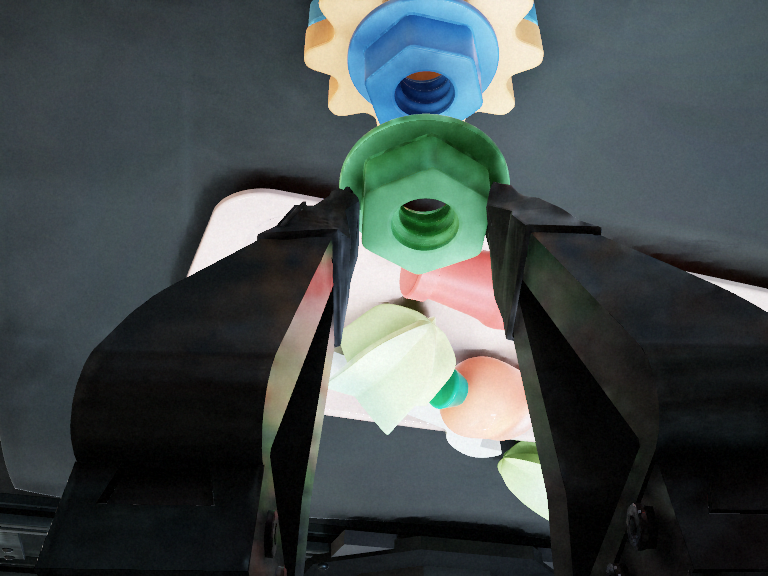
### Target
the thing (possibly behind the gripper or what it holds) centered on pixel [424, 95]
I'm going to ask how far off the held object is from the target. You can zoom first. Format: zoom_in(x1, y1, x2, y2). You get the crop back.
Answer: zoom_in(250, 0, 580, 330)
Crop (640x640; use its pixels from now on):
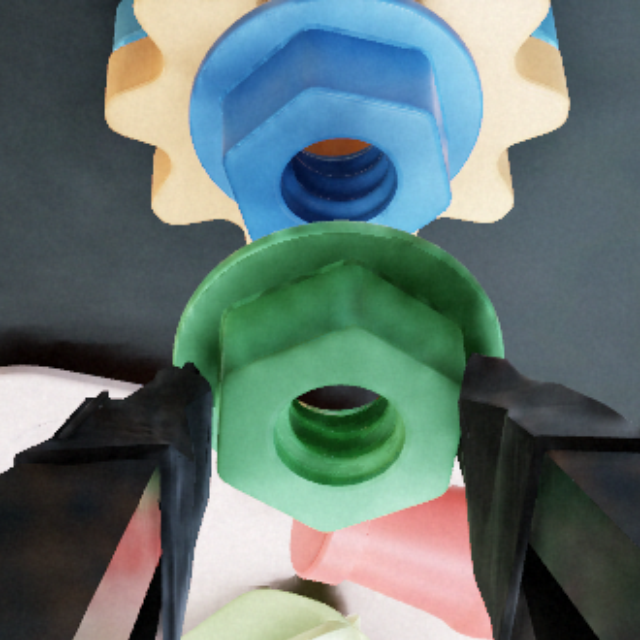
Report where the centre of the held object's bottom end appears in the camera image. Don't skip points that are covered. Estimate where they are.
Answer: (337,360)
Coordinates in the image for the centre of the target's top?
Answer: (338,185)
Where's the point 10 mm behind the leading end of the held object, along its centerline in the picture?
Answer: (338,421)
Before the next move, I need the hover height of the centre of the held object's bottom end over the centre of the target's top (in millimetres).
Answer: 24 mm
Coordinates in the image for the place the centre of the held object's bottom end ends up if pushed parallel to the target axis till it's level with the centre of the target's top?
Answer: (331,203)
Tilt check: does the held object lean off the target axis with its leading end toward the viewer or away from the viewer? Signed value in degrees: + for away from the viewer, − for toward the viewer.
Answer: 11
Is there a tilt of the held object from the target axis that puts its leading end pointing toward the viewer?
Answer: no
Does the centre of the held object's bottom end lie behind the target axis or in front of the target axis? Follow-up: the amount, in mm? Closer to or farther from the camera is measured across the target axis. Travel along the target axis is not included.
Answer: behind, 3 mm
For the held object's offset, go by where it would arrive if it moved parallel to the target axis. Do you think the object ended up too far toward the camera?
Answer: No
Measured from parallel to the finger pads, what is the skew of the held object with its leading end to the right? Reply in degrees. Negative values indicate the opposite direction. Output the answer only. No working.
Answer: 1
